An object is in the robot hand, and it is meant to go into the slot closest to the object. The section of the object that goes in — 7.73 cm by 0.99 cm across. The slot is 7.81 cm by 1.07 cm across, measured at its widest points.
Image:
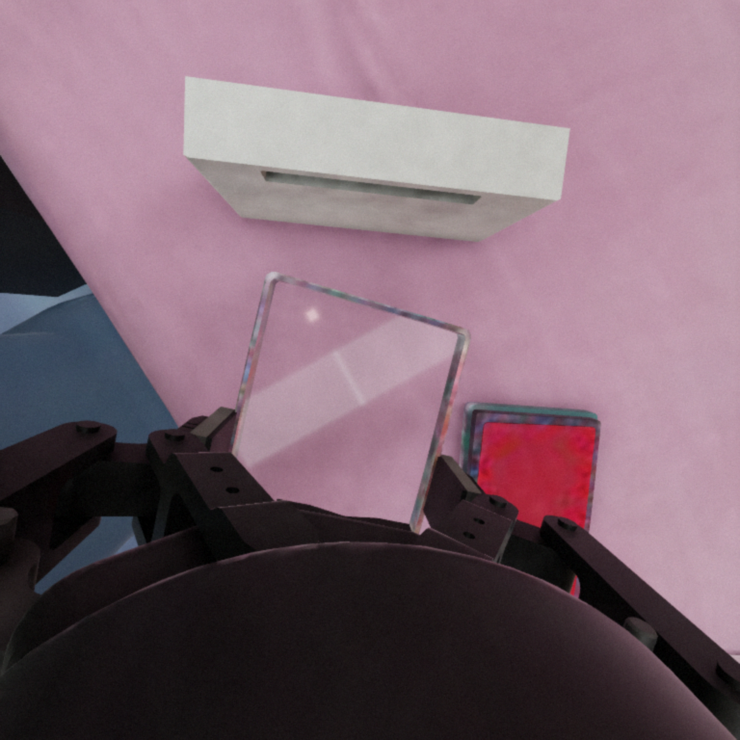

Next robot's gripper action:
Tilt the object's back end 12° right, pivoting on its leading end. Move the object 3.3 mm left and 3.2 mm away from the camera. Then guide it straight in.
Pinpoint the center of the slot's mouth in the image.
(373, 188)
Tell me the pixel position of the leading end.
(373, 301)
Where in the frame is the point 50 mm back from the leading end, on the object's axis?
(336, 429)
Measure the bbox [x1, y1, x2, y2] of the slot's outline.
[260, 170, 483, 204]
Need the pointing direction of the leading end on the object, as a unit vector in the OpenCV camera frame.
[0.28, -0.96, -0.10]
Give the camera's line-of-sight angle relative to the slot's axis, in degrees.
73°
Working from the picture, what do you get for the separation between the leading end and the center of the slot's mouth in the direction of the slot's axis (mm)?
40.1 mm
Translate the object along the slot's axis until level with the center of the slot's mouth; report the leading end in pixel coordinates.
(382, 186)
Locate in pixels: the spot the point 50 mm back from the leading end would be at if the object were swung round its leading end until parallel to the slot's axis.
(362, 434)
